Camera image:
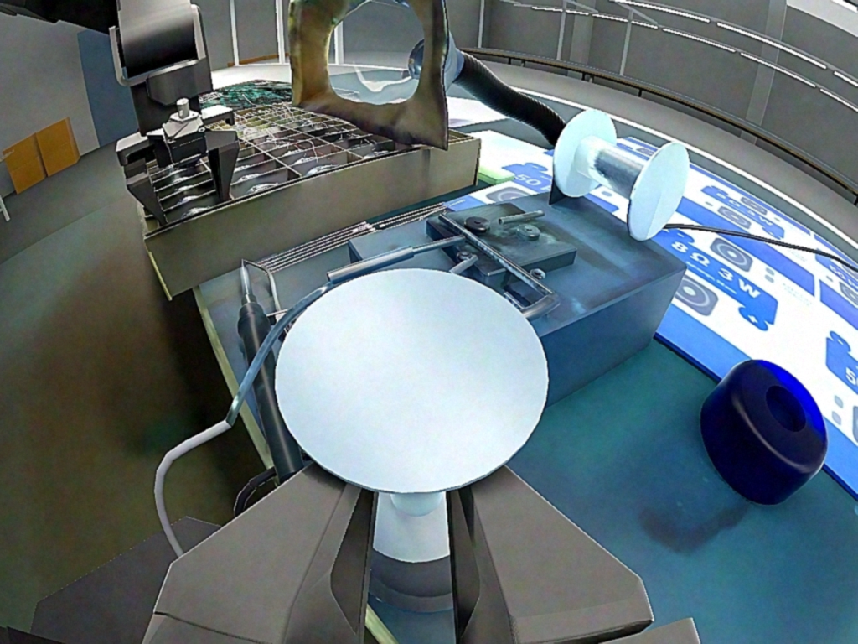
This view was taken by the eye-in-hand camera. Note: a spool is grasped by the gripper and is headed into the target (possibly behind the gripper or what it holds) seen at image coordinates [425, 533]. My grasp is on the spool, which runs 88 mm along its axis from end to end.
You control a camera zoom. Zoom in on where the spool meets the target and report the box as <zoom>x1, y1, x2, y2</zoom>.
<zoom>160, 214, 590, 644</zoom>
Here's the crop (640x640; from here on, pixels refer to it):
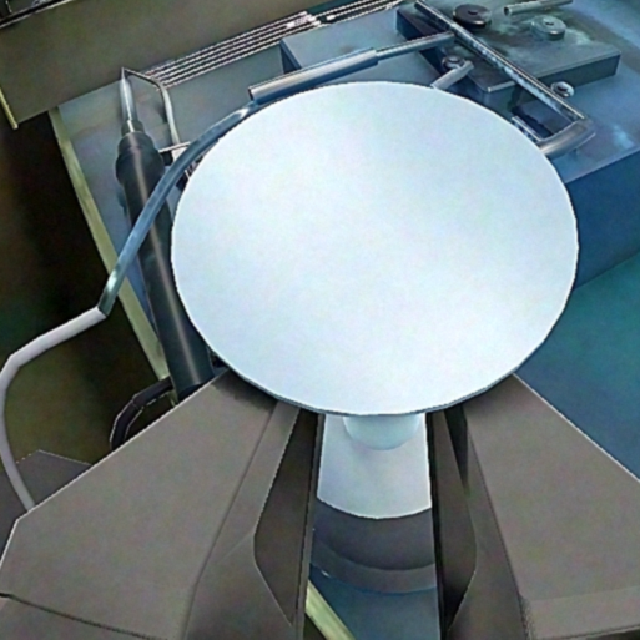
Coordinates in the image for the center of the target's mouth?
[394, 474]
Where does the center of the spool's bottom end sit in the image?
[381, 416]
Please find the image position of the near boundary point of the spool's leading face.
[376, 518]
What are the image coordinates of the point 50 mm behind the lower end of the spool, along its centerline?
[380, 338]
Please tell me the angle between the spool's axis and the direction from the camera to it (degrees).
17°
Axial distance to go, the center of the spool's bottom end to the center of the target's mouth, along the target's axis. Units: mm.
35.8 mm
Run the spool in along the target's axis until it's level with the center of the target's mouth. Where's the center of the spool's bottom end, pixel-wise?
[381, 456]
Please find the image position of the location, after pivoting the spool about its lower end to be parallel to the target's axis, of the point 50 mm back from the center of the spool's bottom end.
[383, 319]
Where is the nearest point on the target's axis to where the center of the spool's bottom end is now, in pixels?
[397, 437]
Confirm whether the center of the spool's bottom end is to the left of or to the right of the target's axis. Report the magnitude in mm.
Left, 4.5 mm
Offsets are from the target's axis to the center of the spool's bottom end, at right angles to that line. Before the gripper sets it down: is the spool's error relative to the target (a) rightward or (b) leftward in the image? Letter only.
b
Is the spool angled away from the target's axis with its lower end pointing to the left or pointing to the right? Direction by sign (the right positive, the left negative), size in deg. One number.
0
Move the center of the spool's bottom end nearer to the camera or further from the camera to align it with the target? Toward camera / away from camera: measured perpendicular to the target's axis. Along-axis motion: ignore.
Nearer
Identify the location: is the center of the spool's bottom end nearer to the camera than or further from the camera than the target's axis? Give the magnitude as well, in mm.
Further, 6.0 mm
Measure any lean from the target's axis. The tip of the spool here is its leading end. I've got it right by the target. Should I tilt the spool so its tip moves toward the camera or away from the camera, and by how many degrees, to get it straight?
Tip toward the camera, 5°
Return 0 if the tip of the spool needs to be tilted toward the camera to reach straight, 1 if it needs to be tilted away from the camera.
0
